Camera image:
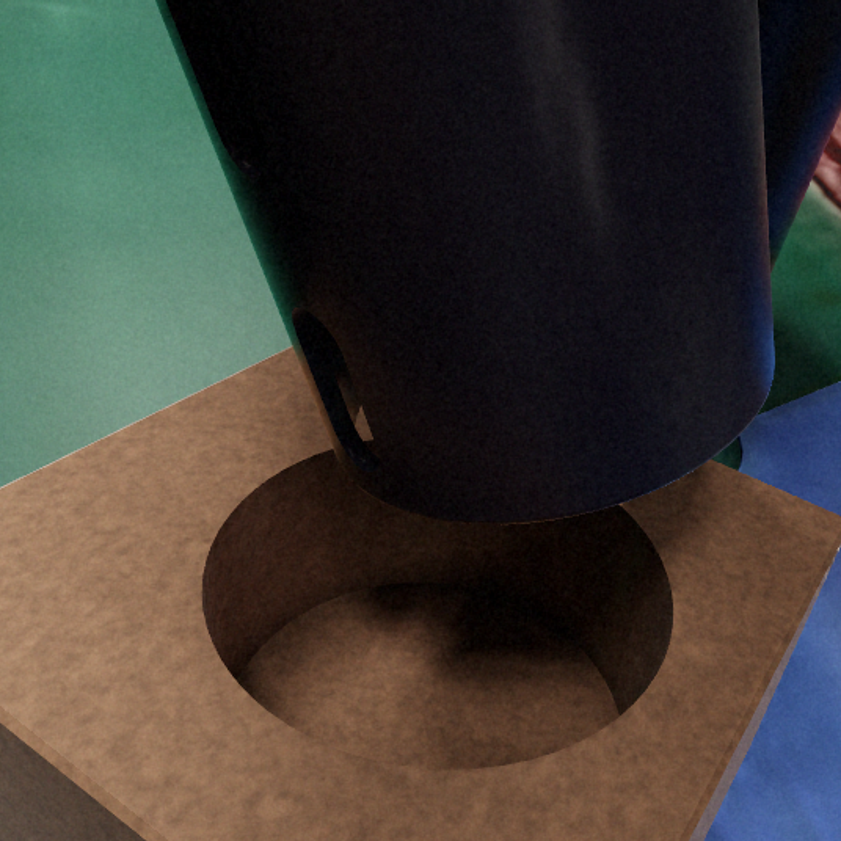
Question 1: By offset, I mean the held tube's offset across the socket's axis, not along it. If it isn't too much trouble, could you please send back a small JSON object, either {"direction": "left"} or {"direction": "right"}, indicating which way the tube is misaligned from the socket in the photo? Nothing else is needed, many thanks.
{"direction": "right"}
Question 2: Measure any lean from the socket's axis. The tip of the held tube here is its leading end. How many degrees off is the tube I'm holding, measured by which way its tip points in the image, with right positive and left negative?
19°
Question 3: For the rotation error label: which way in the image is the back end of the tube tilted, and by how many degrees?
Left, 19°
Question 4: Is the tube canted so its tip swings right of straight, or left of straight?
Right
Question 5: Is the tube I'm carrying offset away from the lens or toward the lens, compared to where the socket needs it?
It's offset away from the lens.
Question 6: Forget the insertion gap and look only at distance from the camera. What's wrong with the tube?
Too far from the camera.
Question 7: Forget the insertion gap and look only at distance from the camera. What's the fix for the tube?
Move it toward the camera.
